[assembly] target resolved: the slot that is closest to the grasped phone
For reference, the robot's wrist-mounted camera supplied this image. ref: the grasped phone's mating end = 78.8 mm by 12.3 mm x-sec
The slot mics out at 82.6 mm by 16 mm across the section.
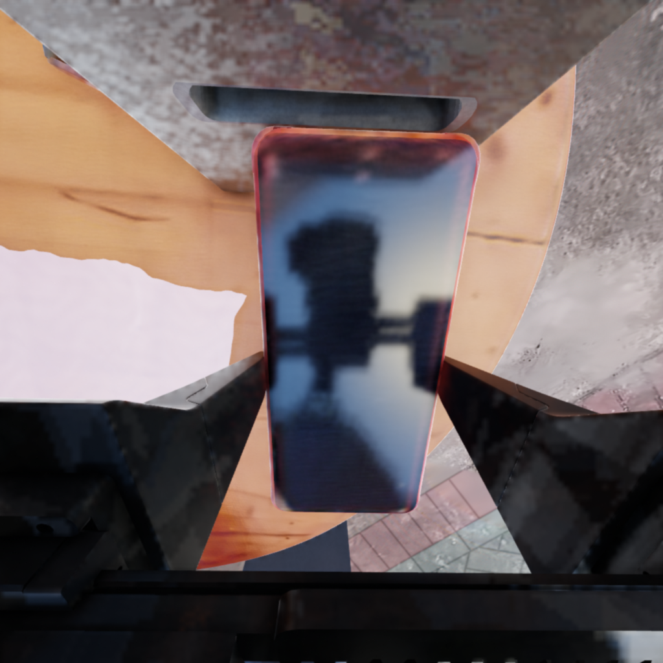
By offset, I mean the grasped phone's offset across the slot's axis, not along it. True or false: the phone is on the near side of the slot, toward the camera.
False
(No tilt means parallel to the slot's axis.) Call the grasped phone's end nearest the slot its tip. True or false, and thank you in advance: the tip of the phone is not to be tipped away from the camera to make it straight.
False
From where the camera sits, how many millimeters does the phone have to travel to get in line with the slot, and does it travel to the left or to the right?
13.1 mm, to the left
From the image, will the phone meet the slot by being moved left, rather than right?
Yes
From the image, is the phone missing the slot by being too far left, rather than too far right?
No
